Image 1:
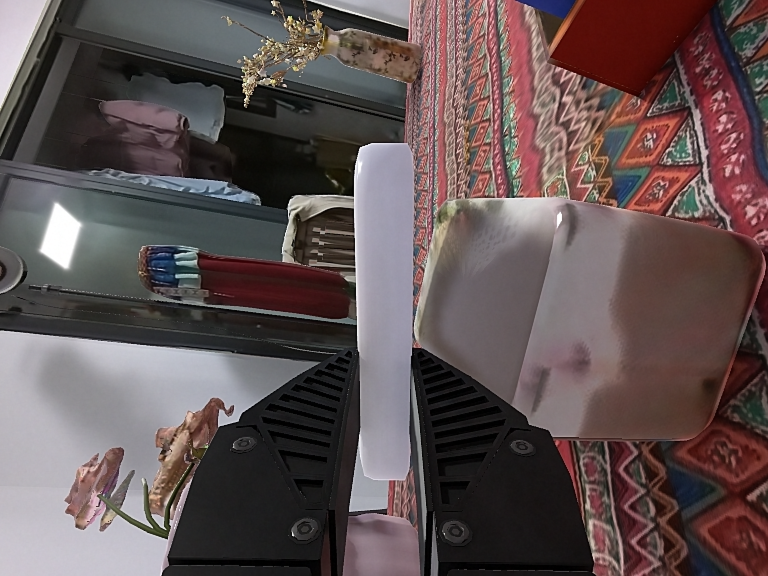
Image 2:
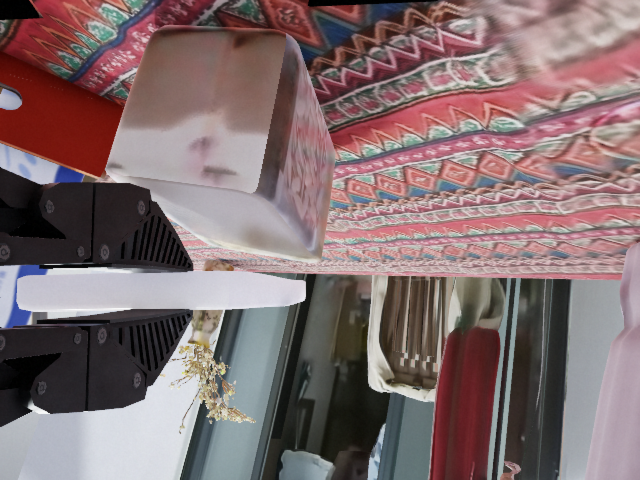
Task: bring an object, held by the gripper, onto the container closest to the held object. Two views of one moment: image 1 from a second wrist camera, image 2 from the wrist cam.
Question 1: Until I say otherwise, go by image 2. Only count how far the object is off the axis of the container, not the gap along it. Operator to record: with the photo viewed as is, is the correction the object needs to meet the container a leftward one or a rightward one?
Rightward
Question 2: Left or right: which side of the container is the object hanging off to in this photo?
left
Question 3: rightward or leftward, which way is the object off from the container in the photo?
leftward
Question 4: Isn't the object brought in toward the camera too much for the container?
Yes
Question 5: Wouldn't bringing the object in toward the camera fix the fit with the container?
No
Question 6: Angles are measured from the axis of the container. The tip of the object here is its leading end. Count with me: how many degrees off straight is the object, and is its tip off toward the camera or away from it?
5 degrees, toward the camera.
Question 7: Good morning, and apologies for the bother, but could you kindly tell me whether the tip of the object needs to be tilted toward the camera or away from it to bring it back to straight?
Away
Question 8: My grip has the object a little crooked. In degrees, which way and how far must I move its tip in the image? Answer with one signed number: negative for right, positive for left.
-15°
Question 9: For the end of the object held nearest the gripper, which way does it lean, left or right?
right
